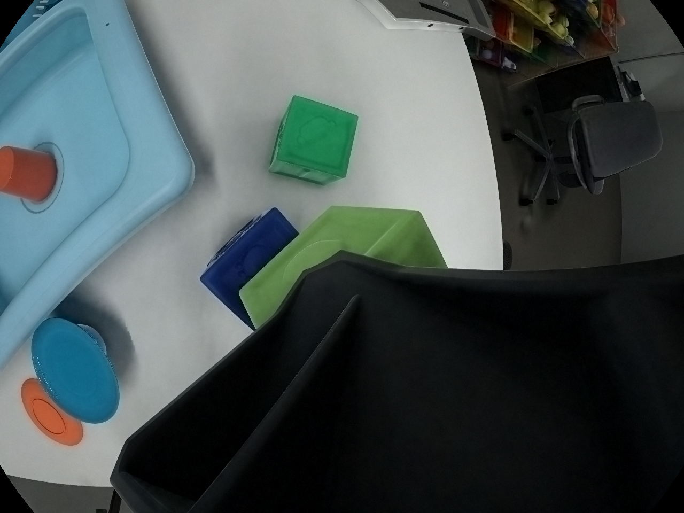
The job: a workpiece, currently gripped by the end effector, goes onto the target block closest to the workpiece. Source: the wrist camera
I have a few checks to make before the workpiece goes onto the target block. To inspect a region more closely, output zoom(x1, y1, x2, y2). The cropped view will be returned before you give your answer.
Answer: zoom(140, 80, 460, 400)
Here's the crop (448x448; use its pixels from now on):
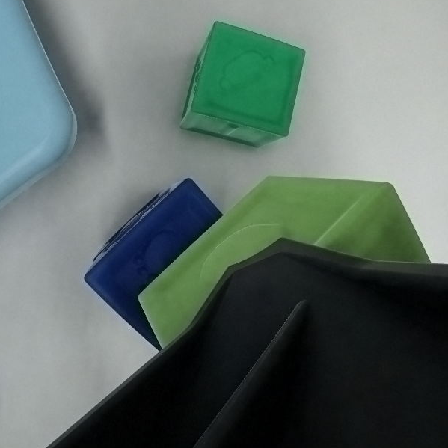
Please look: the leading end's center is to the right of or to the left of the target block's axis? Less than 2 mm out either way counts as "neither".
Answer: Right
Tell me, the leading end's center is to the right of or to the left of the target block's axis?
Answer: Right
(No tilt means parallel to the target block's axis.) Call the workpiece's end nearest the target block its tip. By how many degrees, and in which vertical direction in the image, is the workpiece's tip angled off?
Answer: 4° up
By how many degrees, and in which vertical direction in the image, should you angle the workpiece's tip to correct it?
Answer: 4° down
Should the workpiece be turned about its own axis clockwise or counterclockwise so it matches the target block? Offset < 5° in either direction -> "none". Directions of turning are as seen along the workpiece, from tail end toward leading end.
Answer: none
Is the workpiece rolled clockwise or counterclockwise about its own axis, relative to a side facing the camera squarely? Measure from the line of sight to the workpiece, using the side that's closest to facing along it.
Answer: Clockwise
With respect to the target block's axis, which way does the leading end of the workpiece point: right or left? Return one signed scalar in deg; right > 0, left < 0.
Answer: -7
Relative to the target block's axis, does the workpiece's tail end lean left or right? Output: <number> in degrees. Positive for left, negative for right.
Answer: -7
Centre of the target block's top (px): [184, 279]
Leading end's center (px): [256, 292]
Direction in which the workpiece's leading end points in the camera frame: [-0.48, -0.18, 0.86]
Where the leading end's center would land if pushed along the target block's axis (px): [236, 278]
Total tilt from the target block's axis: 8°
